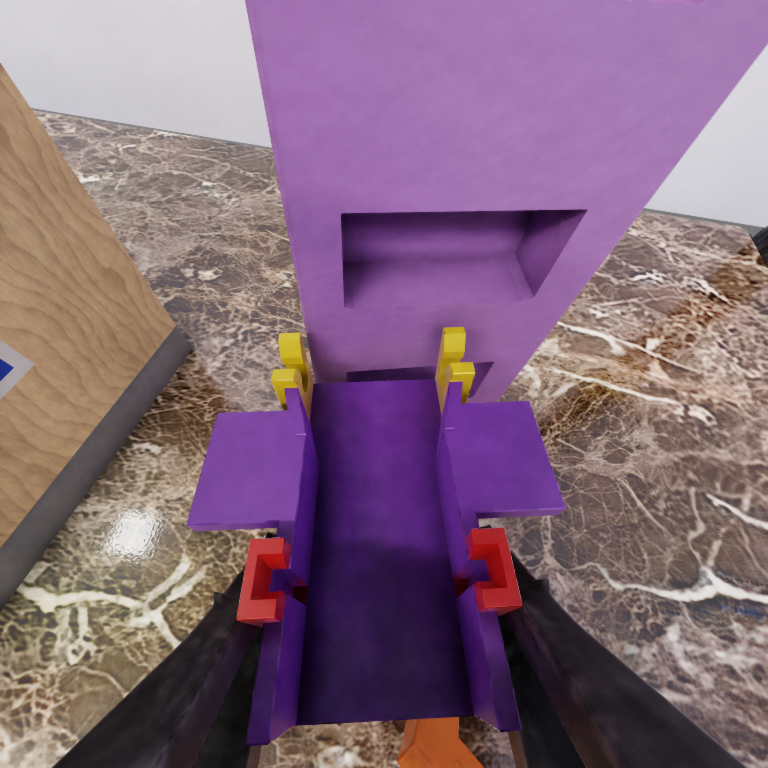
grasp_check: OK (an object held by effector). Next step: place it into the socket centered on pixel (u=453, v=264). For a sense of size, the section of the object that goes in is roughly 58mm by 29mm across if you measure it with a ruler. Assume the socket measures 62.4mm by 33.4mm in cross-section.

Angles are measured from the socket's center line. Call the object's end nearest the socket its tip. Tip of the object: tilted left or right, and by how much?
Right by 3°
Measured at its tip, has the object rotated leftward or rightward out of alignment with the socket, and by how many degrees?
Rightward, 3°
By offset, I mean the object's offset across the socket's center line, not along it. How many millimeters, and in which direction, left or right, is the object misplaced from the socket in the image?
30.2 mm, left
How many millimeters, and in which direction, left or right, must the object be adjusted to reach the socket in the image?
30.2 mm, right
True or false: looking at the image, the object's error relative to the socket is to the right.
False
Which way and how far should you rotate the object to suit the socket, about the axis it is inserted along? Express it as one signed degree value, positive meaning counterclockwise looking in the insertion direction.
-4°
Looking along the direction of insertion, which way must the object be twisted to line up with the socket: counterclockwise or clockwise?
clockwise
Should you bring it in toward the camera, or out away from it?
In toward the camera
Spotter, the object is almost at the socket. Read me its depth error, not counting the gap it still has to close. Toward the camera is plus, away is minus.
-27.1 mm
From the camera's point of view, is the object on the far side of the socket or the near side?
The far side
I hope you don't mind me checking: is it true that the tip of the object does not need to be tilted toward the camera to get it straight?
No
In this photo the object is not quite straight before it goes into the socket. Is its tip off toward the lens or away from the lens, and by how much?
Away from the lens, 9°
